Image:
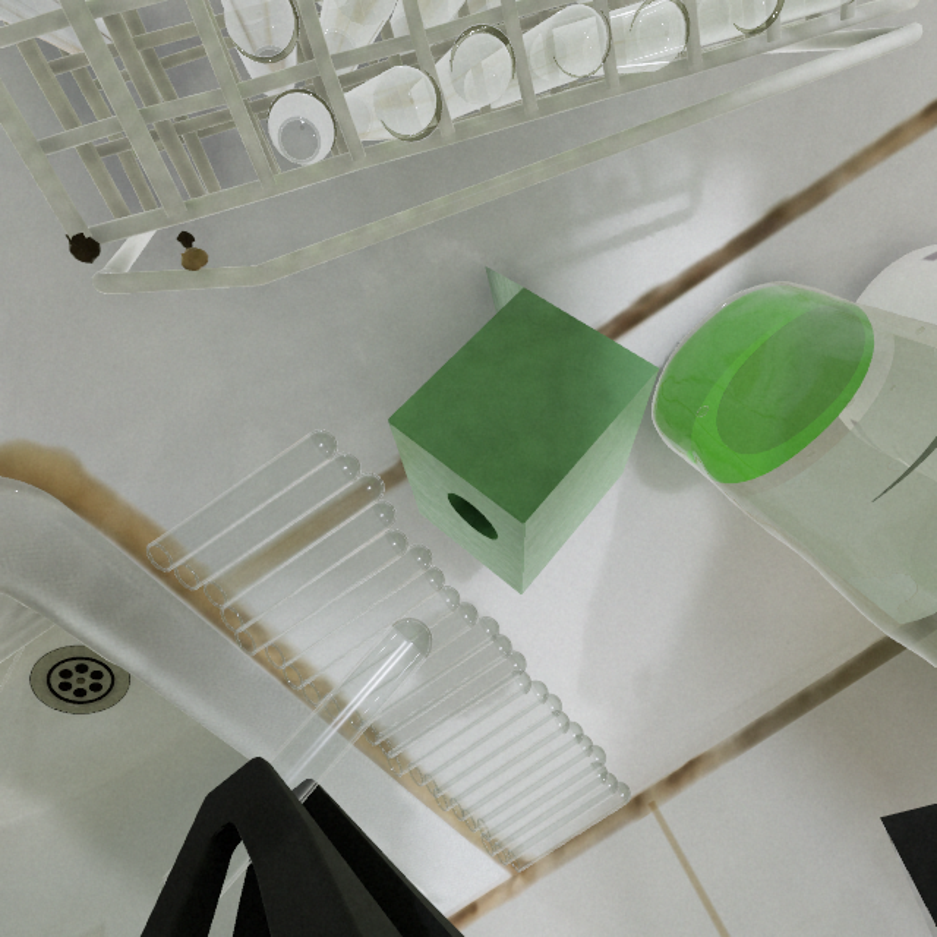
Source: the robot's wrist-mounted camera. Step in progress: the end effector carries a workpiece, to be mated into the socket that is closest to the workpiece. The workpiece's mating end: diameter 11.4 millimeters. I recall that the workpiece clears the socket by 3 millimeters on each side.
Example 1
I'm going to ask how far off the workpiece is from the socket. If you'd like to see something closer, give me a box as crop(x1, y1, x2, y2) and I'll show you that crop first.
crop(200, 360, 640, 800)
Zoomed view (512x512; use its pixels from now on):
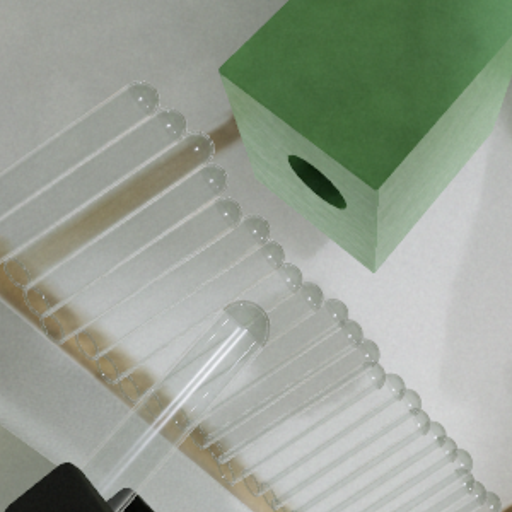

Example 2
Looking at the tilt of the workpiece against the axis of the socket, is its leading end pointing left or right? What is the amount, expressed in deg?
right, 0.3 degrees

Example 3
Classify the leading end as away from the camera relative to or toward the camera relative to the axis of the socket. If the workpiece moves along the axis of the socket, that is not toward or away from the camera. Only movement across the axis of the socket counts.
toward

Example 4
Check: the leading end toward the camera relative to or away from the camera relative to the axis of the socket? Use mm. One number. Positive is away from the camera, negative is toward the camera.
-6

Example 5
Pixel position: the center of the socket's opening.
(316, 182)

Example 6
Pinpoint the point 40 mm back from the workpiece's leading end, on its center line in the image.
(115, 472)

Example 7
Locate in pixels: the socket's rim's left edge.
(287, 156)

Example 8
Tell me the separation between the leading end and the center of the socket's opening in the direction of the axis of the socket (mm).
28 mm

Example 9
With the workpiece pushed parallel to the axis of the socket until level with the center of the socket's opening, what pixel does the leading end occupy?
(352, 204)

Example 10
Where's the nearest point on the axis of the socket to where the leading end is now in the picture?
(228, 279)

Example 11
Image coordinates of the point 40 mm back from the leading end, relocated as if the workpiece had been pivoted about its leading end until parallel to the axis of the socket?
(116, 472)
